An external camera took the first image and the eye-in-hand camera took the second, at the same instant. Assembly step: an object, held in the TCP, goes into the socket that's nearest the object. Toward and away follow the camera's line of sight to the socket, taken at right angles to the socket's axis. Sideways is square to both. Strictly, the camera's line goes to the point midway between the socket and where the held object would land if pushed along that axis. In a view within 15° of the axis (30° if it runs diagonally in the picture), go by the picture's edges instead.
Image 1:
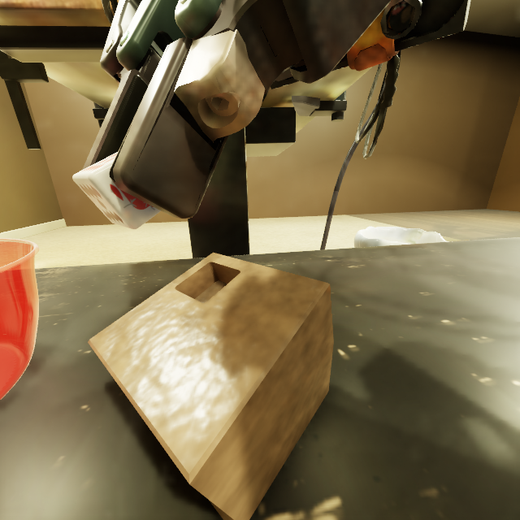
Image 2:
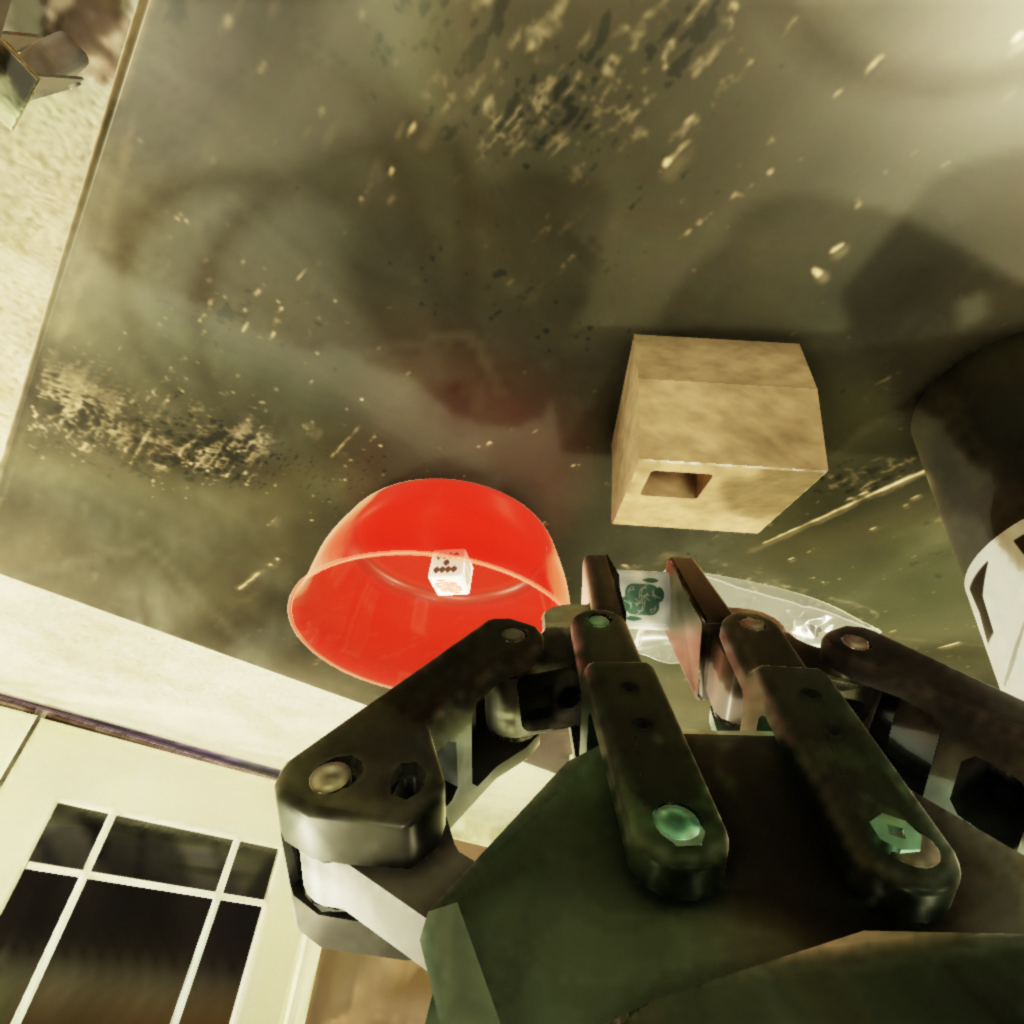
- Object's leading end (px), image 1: (145, 212)
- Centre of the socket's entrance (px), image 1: (207, 279)
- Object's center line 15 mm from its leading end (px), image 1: (109, 163)
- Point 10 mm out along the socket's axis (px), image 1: (197, 255)
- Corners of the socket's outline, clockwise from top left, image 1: (173, 288), (210, 261), (242, 271), (204, 304)
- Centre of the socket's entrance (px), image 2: (674, 485)
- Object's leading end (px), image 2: (636, 572)
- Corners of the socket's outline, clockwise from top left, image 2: (651, 470), (714, 474), (696, 498), (639, 495)
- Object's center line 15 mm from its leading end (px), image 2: (635, 625)
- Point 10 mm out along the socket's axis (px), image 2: (675, 516)
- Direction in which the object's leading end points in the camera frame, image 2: [0.05, -0.98, 0.19]
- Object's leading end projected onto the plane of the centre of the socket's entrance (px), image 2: (636, 489)
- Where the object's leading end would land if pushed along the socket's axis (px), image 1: (180, 279)
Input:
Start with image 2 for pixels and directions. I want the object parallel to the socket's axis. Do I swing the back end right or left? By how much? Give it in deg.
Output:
Right, 1.4°
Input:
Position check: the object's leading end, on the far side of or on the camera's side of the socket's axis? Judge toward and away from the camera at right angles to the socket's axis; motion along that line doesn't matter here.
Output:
Far side
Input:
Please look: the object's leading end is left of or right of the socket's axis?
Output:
Left
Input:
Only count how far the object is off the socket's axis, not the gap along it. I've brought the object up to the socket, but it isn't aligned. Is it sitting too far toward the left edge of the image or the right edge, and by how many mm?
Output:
The left edge, 11.3 mm
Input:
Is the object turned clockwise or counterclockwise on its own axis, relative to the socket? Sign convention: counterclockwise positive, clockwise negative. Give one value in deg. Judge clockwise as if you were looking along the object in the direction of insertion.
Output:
-0.3
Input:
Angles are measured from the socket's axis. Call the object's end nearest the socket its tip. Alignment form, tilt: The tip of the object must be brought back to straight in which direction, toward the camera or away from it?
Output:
The tip must be brought back 10.8° away from the camera.
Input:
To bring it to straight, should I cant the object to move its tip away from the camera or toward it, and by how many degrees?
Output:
Tip away from the camera, 10.8°
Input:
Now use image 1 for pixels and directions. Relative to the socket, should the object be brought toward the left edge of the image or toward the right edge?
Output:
It should be brought toward the right edge.
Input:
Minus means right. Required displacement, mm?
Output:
-8.4 mm
